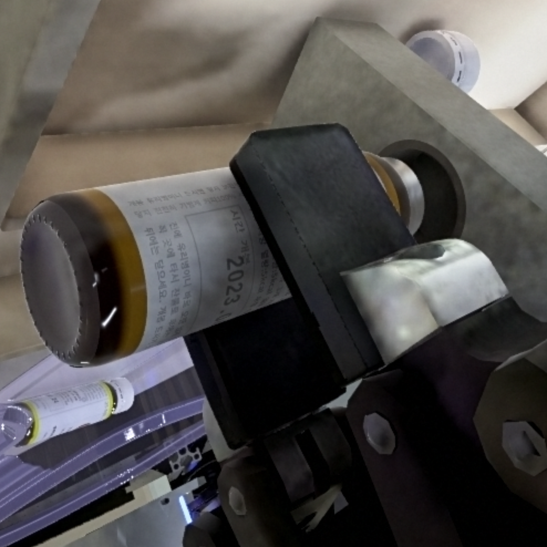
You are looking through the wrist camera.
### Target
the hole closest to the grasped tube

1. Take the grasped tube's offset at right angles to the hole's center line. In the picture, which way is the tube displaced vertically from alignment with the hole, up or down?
Up
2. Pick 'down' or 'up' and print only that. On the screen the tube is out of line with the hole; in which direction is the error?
up
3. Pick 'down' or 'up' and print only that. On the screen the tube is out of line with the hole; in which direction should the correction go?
down
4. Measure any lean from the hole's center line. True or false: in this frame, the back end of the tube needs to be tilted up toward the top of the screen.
True
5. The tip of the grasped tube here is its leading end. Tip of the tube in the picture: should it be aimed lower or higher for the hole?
lower
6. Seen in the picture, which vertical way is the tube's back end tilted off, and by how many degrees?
Down, 2°
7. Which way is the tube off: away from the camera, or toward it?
toward
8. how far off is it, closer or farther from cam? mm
closer, 4.6 mm
